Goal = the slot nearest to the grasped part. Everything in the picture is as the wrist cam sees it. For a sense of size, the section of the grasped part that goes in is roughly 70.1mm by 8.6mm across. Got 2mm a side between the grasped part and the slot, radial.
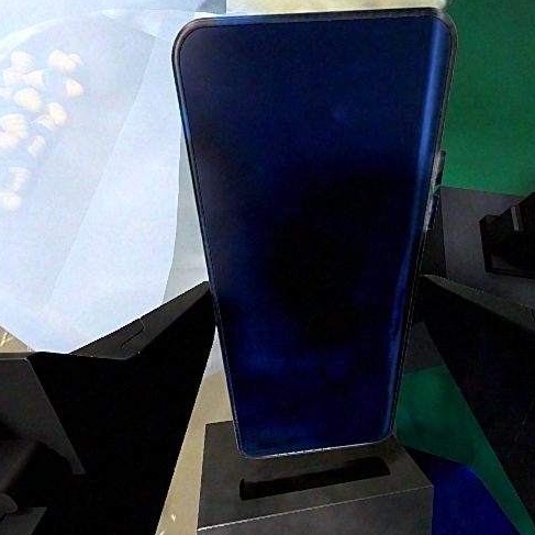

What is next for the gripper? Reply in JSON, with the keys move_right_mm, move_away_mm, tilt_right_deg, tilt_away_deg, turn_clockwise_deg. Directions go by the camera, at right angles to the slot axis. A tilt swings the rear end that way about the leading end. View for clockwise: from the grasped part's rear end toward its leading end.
{"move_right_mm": -0.3, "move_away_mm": 4.2, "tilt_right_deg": -1, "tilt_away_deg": 16, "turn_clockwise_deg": -5}
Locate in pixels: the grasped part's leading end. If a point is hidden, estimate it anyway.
(315, 445)
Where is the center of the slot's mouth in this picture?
(315, 476)
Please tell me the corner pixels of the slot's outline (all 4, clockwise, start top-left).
(239, 478), (380, 455), (392, 474), (240, 501)
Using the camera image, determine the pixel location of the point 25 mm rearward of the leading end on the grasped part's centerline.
(315, 407)
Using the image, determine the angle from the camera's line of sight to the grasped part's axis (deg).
35
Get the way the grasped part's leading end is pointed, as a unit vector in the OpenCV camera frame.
[0.06, 0.89, 0.45]
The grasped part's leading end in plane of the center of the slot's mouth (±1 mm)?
no
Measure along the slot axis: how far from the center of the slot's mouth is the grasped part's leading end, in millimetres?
21 mm
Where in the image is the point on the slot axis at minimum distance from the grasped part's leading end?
(314, 438)
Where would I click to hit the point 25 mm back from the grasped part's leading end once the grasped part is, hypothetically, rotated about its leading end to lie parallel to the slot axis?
(314, 396)
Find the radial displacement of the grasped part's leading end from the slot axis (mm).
4
